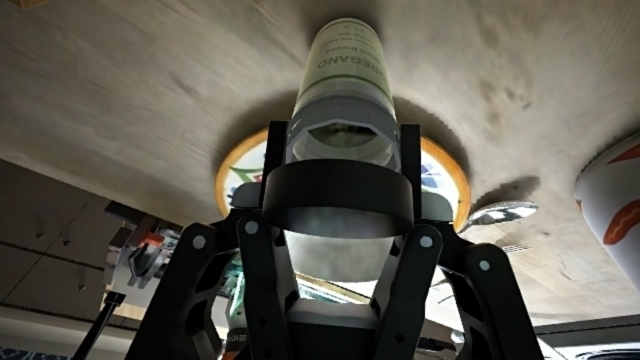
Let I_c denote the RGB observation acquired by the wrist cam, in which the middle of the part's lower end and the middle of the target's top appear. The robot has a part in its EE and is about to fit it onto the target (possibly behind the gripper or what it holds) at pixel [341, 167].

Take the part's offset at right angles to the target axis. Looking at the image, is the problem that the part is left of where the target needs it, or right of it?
It's left of it.

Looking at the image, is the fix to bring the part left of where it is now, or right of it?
The fix is to bring it right.

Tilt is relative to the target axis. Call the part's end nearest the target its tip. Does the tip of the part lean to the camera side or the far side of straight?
It leans to the camera side, by 20°.
